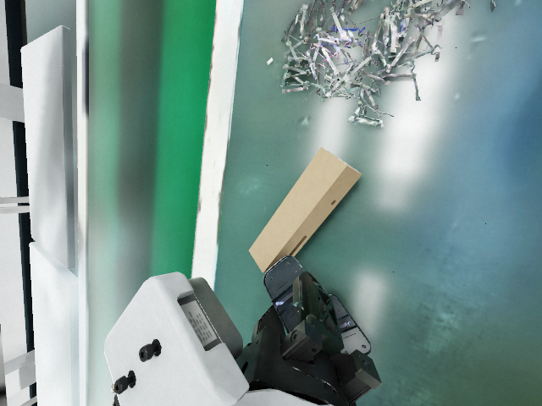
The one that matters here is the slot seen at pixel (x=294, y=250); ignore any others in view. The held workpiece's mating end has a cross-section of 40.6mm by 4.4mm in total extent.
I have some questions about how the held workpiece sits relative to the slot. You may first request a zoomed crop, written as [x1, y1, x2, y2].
[220, 210, 320, 310]
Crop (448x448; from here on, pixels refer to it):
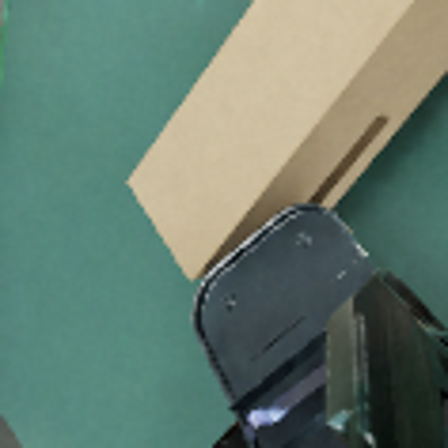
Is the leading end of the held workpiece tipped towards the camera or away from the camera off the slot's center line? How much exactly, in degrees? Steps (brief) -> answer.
If it were straight, the held workpiece would be seen about 69° from end-on
It's seen about 60° from end-on
Its tail end leans 69 - 60 = 9° towards the camera, so its leading end points away from the camera
Final answer: away, 9°
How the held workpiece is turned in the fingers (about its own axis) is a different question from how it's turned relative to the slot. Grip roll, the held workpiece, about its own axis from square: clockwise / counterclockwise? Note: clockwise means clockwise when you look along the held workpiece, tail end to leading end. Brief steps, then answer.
Across its leading end, its midline runs from [199, 284] to [298, 201]
Square in the fingers, that would run from [209, 287] to [289, 197]
So it's rolled about 15° clockwise
Final answer: clockwise
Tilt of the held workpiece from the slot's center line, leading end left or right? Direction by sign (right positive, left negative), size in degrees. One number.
3
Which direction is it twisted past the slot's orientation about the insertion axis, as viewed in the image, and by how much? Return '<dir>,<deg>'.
clockwise,24
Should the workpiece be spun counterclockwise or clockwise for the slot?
Counterclockwise
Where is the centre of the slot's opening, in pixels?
[332, 180]
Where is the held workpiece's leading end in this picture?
[248, 243]
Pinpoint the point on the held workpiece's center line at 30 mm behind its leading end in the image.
[316, 356]
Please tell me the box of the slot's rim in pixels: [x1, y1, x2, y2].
[278, 115, 387, 241]
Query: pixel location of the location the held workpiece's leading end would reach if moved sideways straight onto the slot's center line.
[337, 186]
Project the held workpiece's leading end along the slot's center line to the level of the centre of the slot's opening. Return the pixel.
[244, 236]
